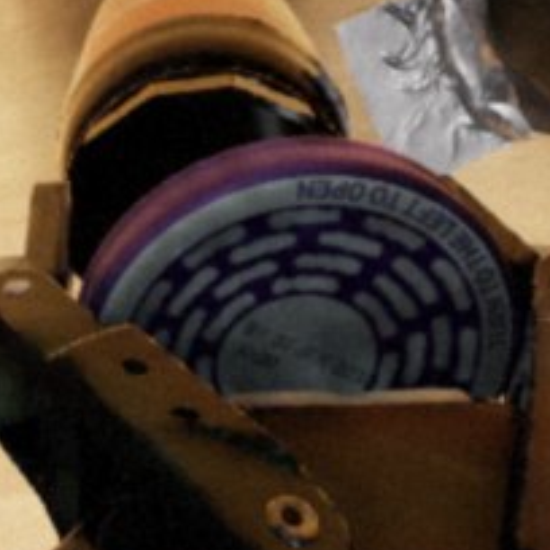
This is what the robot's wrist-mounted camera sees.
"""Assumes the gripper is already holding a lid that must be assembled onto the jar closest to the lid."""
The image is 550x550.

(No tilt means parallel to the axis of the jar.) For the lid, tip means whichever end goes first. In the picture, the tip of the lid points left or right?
left

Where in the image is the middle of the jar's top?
(207, 226)

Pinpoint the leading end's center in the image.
(283, 334)

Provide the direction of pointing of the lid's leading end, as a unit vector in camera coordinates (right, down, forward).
[-0.01, -0.41, 0.91]

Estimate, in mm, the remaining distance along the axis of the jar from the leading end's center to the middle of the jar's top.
38.8 mm

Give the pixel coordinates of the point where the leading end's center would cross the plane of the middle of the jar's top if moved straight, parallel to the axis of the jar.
(259, 220)

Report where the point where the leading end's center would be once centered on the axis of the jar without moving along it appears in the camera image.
(218, 340)
